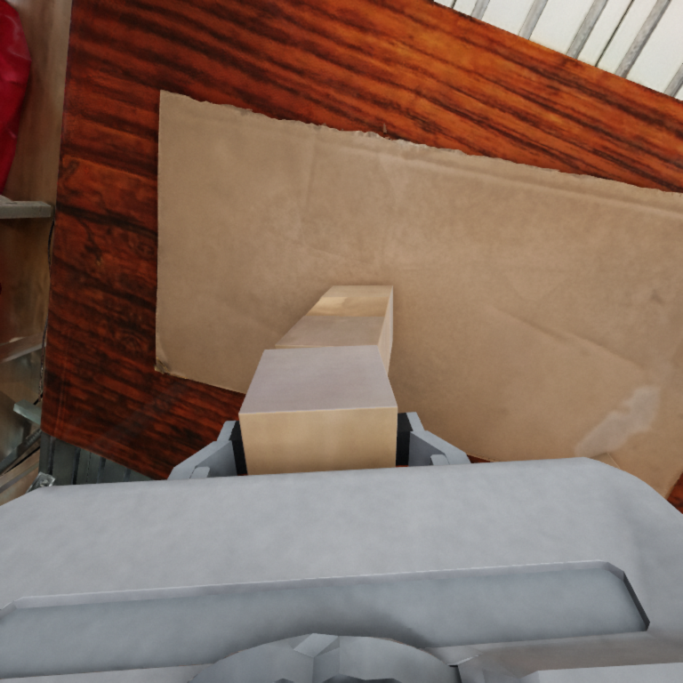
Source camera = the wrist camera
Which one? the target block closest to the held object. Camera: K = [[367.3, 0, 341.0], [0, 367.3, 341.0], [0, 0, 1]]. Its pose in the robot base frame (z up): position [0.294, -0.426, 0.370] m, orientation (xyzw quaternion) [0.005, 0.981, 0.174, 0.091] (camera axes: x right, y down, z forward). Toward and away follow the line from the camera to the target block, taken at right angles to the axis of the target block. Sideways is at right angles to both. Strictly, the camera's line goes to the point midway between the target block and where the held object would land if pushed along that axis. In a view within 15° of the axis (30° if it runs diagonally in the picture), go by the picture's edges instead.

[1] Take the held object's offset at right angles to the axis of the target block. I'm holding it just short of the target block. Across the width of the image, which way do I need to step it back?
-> To the right.
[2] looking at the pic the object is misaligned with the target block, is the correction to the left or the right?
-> to the right
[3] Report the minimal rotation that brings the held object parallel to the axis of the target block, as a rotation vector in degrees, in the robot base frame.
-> [2, 12, 0]
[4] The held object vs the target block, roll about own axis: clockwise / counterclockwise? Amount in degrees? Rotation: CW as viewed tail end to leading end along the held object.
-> 1° clockwise
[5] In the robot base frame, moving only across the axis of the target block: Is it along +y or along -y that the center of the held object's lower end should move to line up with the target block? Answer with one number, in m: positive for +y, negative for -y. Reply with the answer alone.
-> 0.0037
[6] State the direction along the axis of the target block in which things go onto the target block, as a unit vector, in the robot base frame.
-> [0.00, 0.00, -1.00]
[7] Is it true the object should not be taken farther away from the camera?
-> No
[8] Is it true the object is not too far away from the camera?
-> Yes
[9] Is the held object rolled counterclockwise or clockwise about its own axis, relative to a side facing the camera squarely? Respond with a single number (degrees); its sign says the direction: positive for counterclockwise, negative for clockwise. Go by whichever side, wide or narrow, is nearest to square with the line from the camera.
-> 4
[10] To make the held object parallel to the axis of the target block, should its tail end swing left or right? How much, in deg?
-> 12° left
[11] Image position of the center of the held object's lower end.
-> (323, 397)
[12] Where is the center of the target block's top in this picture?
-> (327, 395)
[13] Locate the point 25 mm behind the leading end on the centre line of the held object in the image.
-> (322, 424)
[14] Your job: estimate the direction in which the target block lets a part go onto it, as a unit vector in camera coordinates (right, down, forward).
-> [0.18, -0.34, 0.92]
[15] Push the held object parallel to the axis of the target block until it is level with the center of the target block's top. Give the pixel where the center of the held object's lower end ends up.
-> (326, 390)
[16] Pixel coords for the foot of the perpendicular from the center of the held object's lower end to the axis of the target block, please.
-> (324, 403)
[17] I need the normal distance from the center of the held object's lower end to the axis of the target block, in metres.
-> 0.0037
